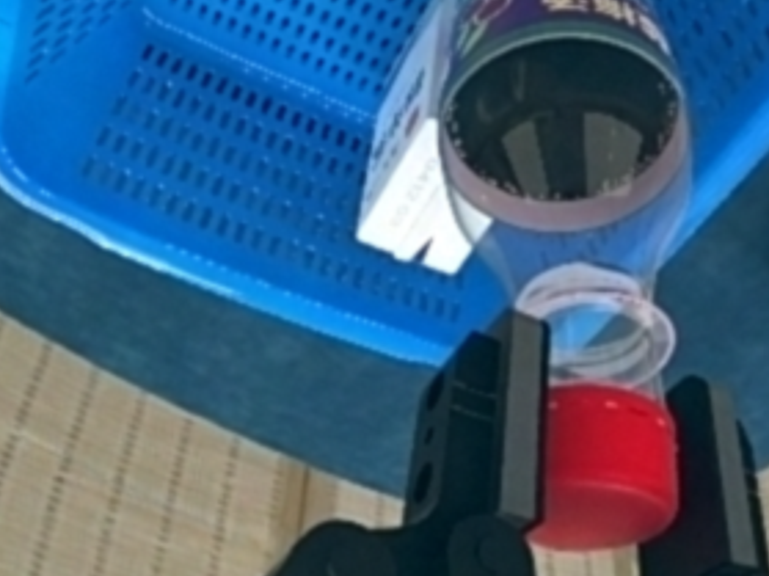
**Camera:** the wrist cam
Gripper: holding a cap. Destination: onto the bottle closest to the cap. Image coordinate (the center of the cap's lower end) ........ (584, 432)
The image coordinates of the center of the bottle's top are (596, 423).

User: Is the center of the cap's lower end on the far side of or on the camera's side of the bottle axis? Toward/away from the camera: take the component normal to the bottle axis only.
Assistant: camera's side
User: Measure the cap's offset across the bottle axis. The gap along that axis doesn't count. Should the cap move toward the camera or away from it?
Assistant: away
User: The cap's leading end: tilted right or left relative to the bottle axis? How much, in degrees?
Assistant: 5 degrees right
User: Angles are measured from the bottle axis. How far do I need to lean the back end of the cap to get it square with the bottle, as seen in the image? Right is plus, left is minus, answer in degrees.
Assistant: 5°
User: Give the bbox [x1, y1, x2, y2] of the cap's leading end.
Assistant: [494, 383, 673, 472]
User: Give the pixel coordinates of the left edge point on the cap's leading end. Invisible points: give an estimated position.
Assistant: (495, 433)
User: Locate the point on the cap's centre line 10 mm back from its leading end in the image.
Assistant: (584, 483)
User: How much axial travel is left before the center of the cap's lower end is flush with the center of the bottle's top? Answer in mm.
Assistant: 3.5 mm
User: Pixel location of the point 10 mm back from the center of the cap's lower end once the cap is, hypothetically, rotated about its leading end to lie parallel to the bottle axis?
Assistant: (589, 482)
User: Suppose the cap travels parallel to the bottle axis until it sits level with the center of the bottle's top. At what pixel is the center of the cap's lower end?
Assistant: (582, 415)
